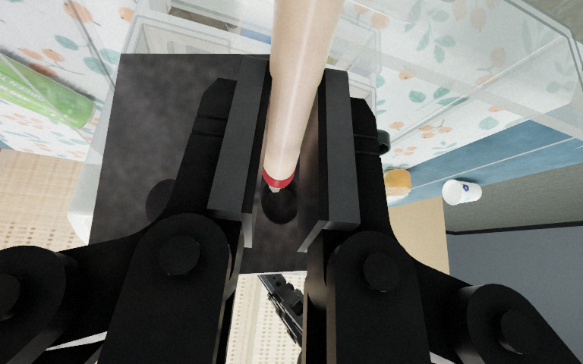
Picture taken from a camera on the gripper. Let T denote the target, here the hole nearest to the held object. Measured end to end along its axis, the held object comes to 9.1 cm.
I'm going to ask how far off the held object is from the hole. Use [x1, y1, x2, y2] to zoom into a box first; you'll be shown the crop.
[190, 70, 360, 240]
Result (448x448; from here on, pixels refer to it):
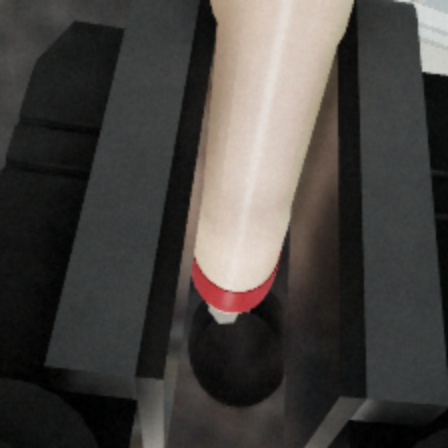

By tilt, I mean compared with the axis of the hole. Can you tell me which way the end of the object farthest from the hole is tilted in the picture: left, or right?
Right

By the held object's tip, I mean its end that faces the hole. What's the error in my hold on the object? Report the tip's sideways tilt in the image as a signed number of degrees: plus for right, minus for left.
-4.4°

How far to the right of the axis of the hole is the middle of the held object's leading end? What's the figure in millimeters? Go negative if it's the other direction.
-2.3

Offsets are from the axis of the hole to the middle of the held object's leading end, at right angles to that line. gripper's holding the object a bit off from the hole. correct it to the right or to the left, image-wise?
to the right

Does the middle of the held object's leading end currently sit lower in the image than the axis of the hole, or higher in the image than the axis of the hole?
Higher

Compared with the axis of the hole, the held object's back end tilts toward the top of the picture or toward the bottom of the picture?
Up
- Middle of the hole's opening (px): (240, 341)
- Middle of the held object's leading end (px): (225, 304)
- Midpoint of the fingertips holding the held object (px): (260, 120)
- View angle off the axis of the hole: 13.1°
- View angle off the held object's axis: 26.8°
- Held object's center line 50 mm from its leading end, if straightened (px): (225, 129)
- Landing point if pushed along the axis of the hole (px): (225, 310)
